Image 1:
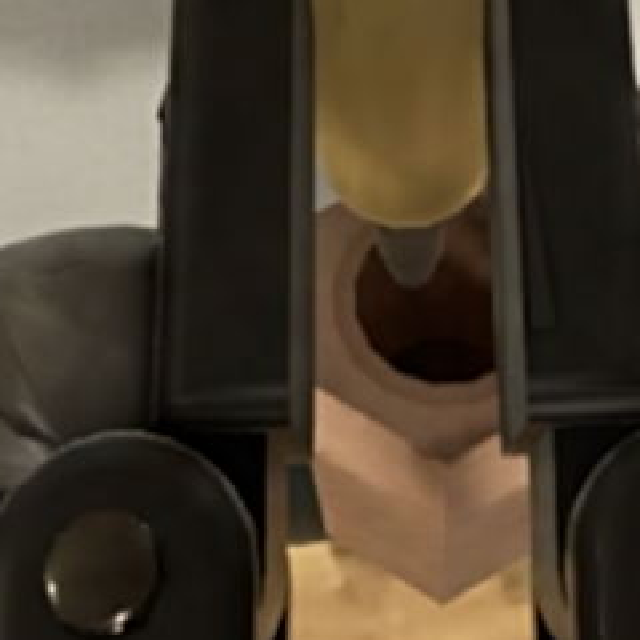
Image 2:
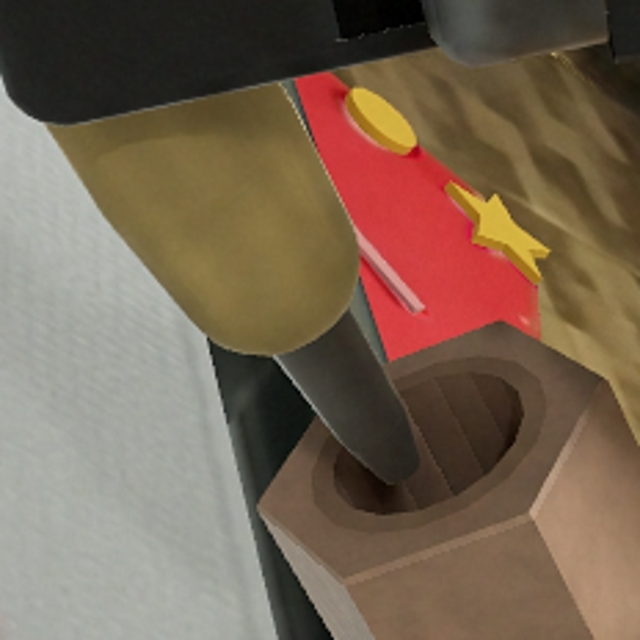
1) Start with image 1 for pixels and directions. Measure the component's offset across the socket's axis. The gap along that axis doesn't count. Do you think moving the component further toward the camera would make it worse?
No

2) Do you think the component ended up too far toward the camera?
No

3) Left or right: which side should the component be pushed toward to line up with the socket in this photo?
right

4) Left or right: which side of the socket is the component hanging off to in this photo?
left

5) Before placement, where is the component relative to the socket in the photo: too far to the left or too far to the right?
It's too far to the left.

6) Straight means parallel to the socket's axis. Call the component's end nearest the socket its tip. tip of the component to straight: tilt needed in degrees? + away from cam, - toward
+4°

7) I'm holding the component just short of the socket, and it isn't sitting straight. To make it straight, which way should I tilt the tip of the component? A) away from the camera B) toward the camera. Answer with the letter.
A
